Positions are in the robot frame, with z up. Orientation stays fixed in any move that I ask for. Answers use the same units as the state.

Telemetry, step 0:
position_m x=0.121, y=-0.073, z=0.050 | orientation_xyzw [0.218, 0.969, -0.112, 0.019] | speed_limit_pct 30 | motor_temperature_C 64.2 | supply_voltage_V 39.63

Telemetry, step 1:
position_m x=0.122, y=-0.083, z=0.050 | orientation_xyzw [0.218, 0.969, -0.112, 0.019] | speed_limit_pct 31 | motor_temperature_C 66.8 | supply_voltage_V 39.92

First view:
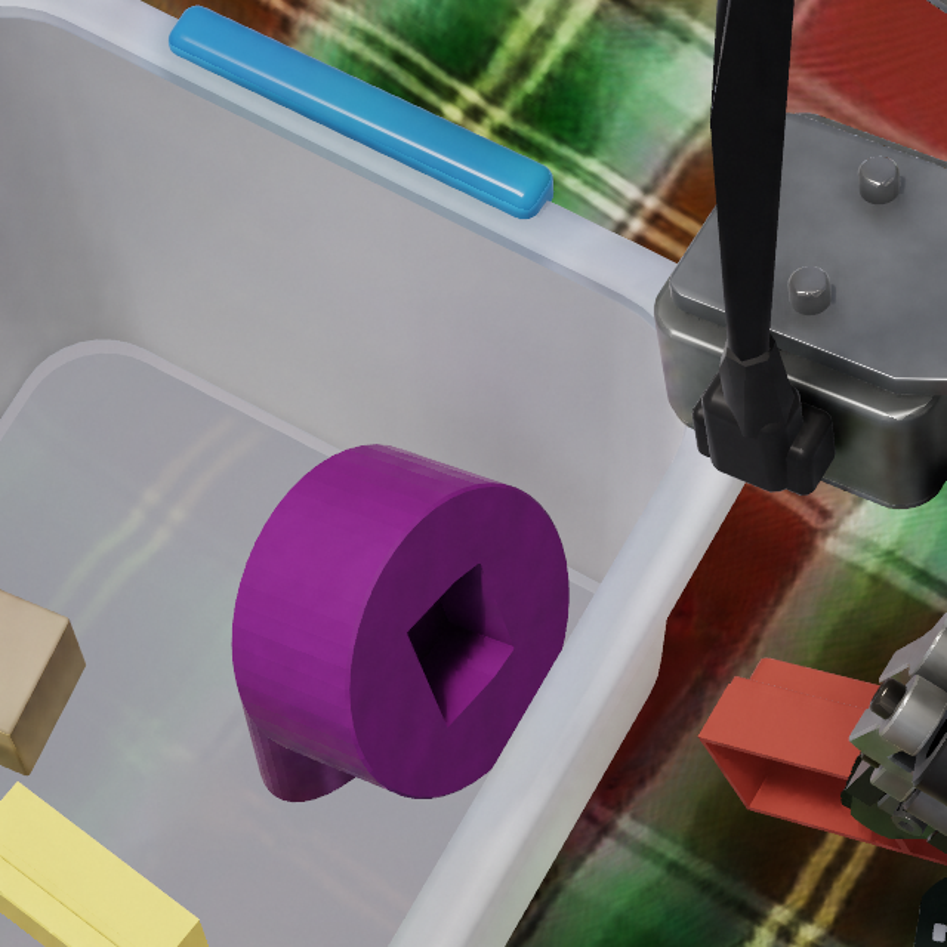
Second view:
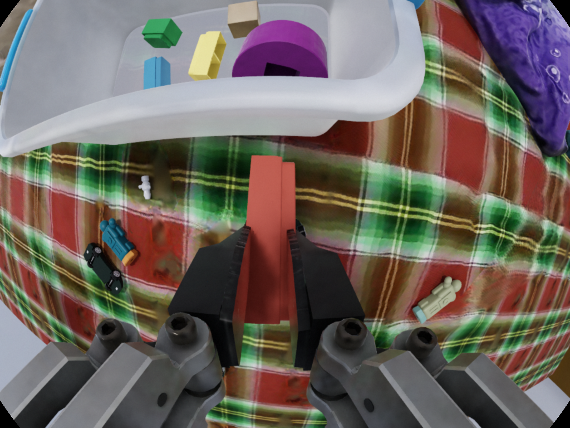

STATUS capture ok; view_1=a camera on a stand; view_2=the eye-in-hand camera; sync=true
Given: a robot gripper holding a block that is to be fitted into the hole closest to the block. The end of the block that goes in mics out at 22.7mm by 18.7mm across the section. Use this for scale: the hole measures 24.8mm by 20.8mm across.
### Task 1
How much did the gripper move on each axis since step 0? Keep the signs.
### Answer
x=0.001, y=-0.010, z=0.000
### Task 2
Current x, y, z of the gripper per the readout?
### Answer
x=0.122, y=-0.083, z=0.050
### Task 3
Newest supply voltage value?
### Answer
39.92 V
